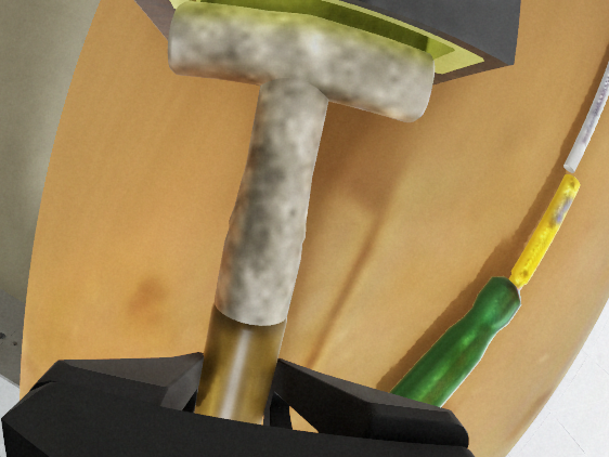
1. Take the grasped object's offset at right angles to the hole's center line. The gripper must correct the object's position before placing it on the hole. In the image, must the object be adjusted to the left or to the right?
To the right
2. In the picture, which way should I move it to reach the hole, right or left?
right
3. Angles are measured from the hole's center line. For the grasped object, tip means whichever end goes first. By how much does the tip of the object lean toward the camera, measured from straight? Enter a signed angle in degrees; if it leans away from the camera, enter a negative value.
4°
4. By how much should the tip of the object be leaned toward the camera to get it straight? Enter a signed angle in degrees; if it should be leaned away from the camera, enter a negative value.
-4°
